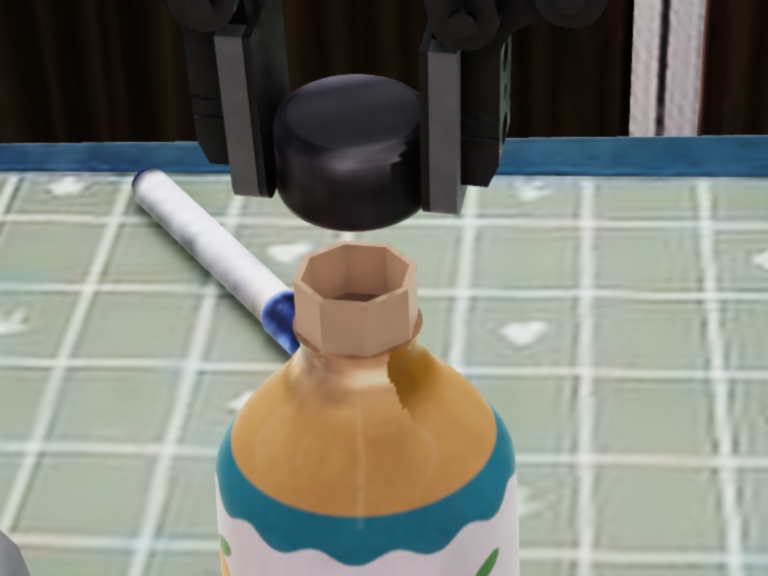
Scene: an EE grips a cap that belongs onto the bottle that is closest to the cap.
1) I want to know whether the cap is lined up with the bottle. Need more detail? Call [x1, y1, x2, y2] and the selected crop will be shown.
[220, 80, 570, 430]
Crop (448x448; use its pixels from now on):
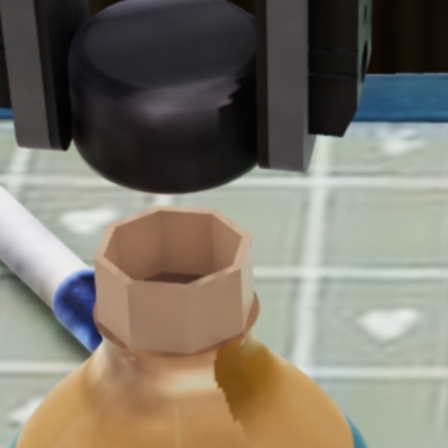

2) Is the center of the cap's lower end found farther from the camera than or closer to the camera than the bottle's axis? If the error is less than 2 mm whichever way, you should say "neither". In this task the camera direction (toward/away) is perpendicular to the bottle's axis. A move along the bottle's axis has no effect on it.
closer

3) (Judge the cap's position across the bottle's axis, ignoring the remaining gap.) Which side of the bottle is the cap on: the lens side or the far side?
the lens side

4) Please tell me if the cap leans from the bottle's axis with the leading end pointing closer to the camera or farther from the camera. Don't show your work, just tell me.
farther

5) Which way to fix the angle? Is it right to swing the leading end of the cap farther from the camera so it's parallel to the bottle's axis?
no

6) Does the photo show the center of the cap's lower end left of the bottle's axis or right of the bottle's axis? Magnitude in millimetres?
right, 1.2 mm

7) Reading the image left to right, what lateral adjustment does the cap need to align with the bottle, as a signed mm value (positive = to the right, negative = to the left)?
-1.2 mm
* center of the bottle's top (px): (172, 245)
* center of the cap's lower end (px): (174, 141)
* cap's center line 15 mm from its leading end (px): (171, 56)
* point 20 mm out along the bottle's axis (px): (165, 133)
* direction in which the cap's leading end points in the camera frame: [0.02, 0.80, 0.60]
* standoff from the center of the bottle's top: 21.2 mm
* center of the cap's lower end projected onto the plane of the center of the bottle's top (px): (180, 261)
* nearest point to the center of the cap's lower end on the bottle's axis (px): (165, 126)
